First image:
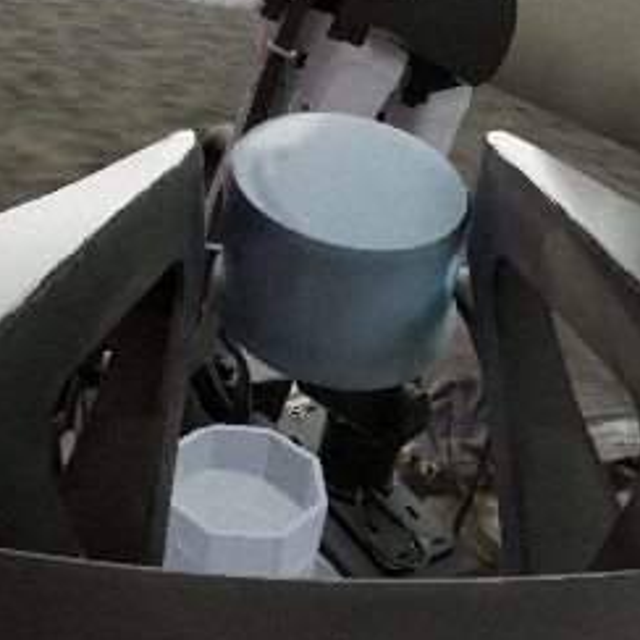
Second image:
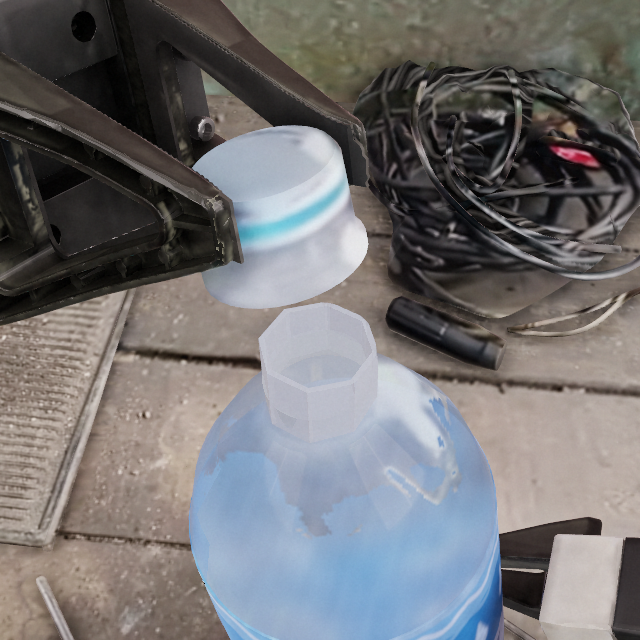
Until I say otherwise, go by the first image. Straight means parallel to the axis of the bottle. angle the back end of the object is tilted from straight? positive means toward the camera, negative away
+15°

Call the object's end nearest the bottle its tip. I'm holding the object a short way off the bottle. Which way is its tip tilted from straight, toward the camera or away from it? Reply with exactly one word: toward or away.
away

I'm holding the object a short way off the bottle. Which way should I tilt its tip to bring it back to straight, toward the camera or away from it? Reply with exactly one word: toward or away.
toward

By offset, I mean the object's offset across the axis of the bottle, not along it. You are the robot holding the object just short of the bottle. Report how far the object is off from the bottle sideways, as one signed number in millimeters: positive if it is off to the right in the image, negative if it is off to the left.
+8.3 mm
